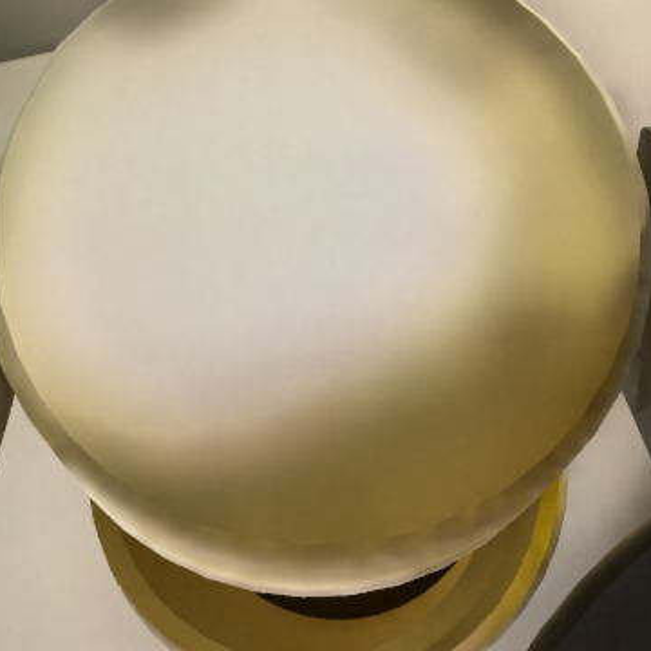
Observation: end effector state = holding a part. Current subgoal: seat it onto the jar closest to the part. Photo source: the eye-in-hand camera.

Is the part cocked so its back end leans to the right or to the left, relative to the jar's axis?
right

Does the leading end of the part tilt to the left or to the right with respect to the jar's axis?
left

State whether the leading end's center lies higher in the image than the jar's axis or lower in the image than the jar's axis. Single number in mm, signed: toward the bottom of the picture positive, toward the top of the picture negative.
-8.7

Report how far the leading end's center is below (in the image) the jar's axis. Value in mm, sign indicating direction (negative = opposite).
-8.7

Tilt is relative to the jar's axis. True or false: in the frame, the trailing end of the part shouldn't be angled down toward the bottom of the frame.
False

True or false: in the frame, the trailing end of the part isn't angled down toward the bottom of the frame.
True
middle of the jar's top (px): [297, 465]
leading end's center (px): [311, 308]
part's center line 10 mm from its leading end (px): [314, 250]
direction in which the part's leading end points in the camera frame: [0.01, 0.27, 0.96]

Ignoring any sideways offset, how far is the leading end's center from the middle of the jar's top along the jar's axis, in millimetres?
Hard to tell from nearly end-on: roughly 0 to 10 mm. A look from the side would help.
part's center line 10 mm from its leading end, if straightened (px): [287, 282]
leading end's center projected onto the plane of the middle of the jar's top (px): [325, 322]
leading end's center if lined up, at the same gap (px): [280, 464]
